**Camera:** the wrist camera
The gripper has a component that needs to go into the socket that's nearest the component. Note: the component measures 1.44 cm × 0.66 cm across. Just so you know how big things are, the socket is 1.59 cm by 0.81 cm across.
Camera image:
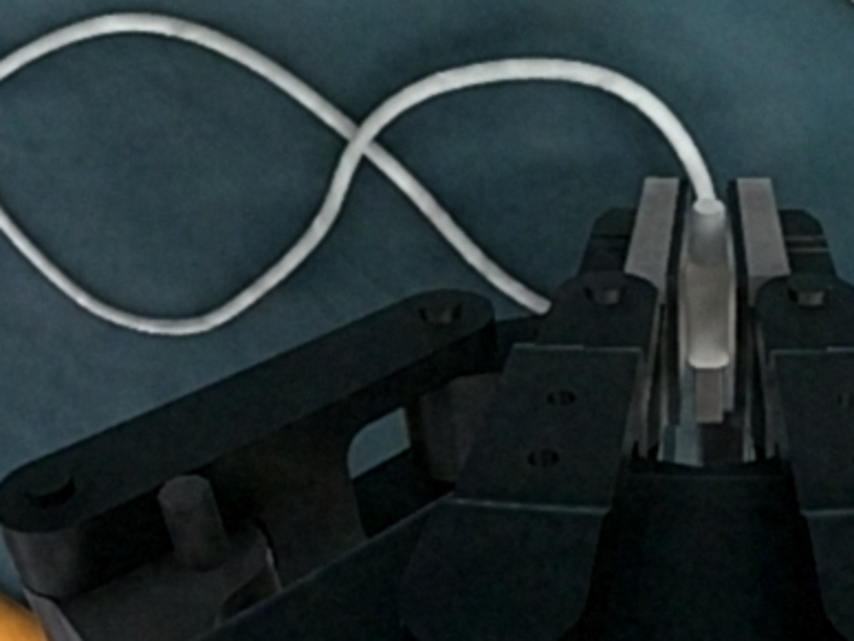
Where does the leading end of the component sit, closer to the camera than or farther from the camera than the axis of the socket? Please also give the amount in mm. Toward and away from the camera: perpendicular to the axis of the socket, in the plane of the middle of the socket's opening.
0.1 mm farther
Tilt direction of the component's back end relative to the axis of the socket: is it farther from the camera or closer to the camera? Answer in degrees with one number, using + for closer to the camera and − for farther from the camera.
-6
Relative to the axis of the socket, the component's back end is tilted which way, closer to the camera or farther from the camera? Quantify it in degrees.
6° farther
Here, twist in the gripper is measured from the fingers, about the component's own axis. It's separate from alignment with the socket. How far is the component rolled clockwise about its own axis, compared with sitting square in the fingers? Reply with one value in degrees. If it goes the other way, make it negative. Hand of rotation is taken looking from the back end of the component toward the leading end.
-2
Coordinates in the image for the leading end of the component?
(707, 395)
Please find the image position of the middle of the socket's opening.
(723, 448)
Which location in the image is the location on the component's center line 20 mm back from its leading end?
(707, 299)
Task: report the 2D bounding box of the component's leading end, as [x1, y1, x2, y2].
[692, 369, 722, 422]
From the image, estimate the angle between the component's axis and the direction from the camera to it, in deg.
45
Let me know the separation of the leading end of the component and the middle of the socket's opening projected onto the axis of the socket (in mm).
14.3
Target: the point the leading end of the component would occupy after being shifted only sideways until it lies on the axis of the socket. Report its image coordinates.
(723, 395)
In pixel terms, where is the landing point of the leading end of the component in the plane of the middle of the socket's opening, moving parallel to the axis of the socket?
(708, 448)
